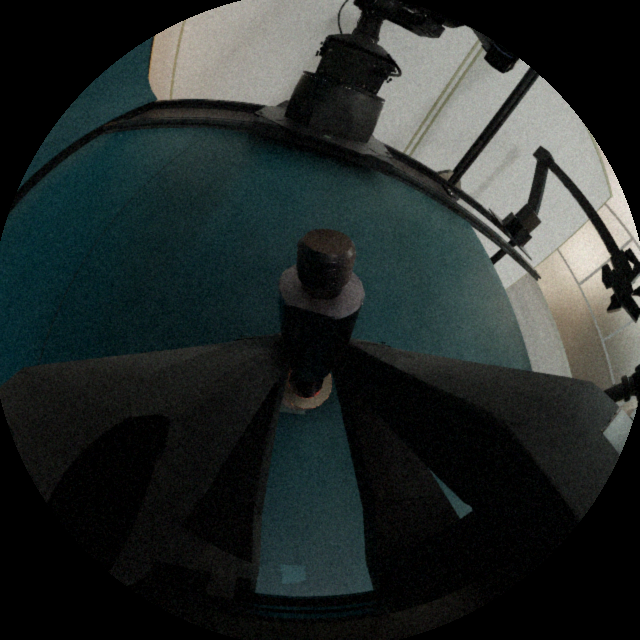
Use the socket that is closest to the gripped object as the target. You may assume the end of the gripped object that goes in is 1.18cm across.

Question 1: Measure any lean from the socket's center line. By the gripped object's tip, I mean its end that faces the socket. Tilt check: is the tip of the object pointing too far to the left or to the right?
right
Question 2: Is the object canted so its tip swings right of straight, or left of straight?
Right
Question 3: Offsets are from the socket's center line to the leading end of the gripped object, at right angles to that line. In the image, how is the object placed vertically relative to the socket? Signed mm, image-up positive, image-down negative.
-2.2 mm
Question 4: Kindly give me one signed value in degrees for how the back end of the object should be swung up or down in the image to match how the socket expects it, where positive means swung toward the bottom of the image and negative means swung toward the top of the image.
+10°
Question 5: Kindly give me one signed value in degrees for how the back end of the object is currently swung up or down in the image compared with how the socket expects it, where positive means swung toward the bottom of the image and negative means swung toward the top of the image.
-10°
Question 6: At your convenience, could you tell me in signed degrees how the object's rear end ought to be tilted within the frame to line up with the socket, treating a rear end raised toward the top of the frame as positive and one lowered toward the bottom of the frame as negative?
-10°
